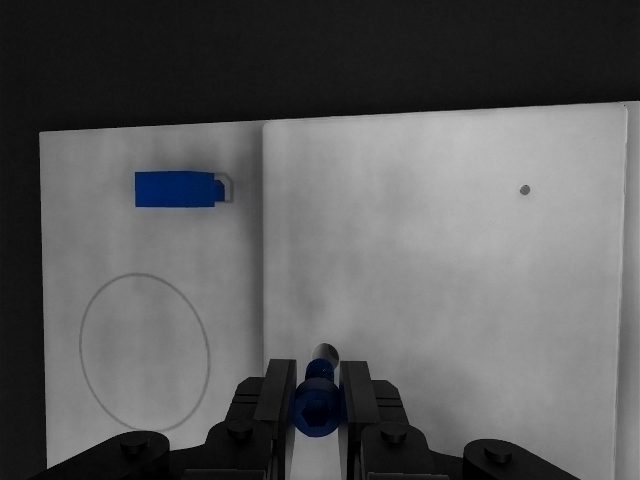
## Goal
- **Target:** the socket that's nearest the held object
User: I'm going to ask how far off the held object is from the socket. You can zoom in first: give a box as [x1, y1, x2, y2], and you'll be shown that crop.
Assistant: [210, 260, 400, 450]
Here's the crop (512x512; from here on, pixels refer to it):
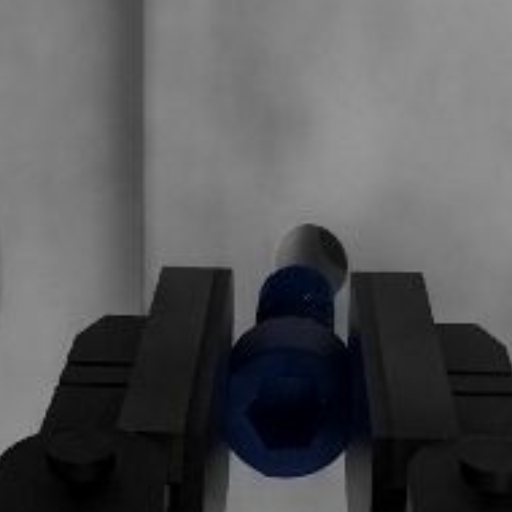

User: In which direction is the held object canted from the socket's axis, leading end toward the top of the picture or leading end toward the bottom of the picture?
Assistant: Up

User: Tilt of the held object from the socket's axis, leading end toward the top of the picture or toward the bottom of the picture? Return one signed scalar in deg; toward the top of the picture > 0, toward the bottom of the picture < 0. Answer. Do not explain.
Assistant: 6

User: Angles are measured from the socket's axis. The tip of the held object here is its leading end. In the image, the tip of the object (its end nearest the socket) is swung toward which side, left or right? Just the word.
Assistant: left
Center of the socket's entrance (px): (310, 262)
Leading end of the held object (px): (296, 300)
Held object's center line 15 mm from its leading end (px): (292, 356)
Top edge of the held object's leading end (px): (296, 263)
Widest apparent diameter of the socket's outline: 78 px
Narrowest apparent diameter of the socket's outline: 69 px
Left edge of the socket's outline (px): (274, 259)
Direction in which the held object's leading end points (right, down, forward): [0.03, -0.16, 0.99]
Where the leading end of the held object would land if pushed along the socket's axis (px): (344, 268)
